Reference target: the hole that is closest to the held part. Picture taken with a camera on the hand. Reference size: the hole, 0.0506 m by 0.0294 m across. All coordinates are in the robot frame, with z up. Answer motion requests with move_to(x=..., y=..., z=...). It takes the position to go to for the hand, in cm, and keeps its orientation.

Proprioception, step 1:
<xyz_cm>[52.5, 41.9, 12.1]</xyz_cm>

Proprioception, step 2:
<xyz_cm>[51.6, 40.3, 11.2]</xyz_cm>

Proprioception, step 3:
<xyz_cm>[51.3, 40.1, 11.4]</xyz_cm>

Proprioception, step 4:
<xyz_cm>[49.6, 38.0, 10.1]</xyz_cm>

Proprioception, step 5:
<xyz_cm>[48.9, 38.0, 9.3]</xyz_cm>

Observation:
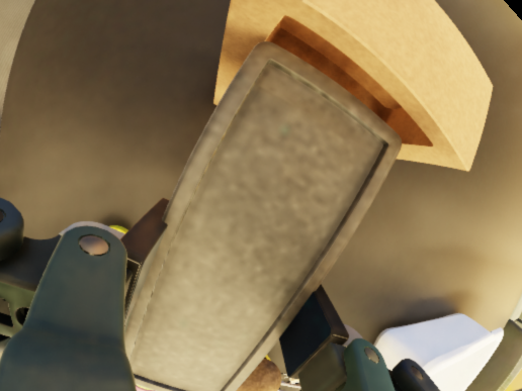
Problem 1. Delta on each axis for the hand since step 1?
[-3.6, -3.9, -2.8]
